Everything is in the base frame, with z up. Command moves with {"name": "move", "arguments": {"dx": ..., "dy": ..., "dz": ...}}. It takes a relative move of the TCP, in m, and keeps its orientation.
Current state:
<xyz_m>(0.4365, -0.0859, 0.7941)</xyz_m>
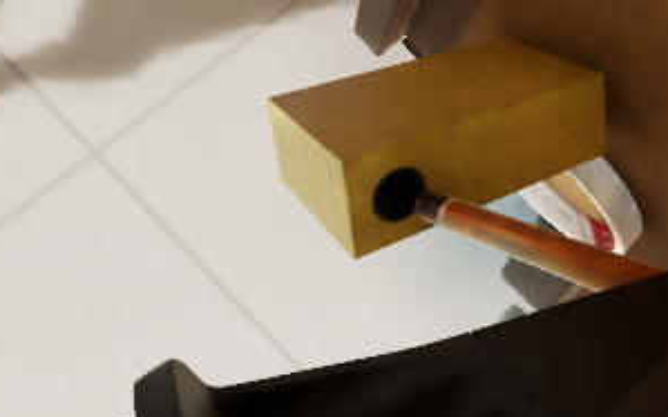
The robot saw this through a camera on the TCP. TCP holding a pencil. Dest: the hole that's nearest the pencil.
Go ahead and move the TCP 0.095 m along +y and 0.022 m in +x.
{"name": "move", "arguments": {"dx": 0.0220, "dy": 0.0950, "dz": 0.0000}}
